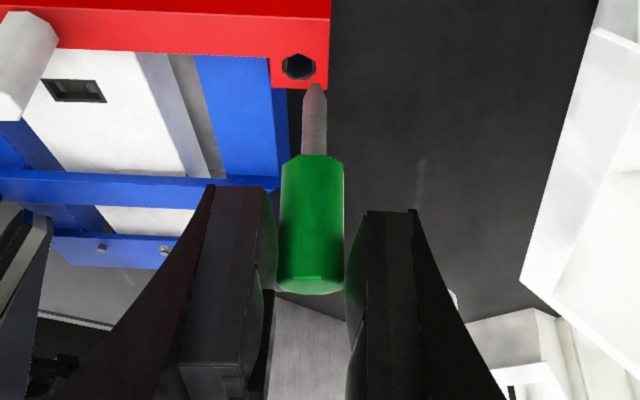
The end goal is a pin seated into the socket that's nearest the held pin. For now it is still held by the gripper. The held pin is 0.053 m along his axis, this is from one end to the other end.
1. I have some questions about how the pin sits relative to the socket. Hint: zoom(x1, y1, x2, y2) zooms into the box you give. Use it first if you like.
zoom(180, 0, 400, 220)
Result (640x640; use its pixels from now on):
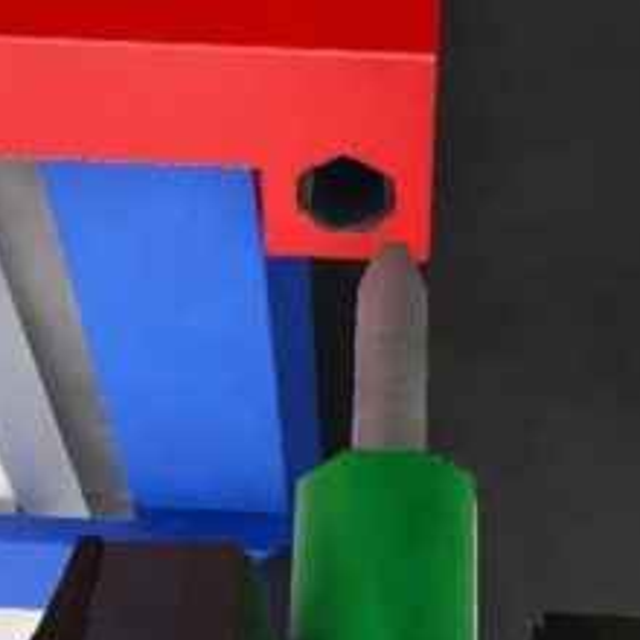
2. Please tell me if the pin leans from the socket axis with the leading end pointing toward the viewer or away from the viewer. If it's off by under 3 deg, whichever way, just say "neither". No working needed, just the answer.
toward
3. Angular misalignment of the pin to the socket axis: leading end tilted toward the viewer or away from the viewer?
toward
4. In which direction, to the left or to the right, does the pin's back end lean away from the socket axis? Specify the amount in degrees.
2 deg right
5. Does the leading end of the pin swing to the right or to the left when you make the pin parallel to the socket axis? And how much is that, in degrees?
2 deg right
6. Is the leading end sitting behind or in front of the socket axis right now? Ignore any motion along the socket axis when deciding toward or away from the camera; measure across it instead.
in front
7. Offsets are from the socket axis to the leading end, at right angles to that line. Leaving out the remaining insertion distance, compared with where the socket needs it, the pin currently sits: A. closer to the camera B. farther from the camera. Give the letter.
A
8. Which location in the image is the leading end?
[393, 247]
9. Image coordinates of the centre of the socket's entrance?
[345, 198]
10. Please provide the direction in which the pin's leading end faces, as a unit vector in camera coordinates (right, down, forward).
[0.01, -0.91, 0.41]
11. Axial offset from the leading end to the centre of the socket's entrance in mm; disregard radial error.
8.9 mm
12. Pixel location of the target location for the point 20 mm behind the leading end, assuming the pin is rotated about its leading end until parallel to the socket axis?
[381, 425]
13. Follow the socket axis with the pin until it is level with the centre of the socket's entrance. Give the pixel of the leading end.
[397, 177]
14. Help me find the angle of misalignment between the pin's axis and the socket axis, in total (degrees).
7
